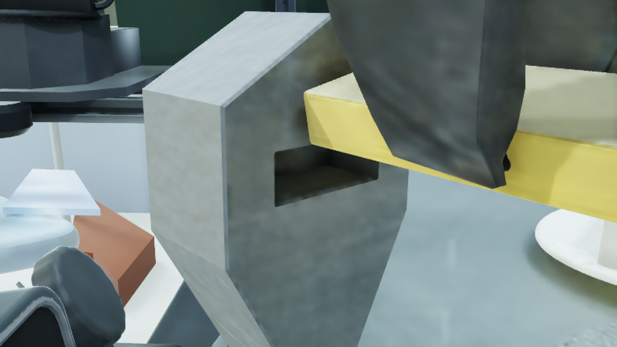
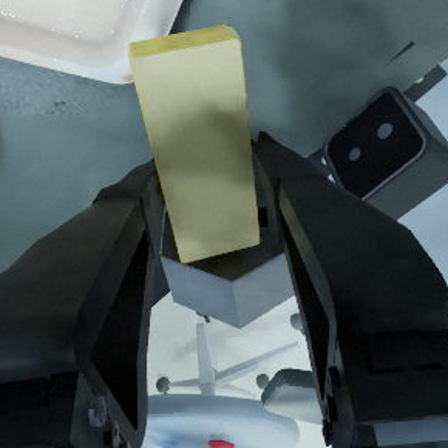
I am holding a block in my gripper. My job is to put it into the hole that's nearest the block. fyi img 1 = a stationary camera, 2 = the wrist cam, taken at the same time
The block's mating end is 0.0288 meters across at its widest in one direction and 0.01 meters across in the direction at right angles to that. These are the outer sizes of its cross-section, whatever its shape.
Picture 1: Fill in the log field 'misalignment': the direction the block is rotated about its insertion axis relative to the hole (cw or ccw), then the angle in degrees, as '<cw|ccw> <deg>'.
ccw 12
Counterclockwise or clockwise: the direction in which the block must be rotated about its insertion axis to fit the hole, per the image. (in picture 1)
clockwise
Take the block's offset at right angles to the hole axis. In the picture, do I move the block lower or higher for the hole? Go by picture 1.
Move it lower in the picture.
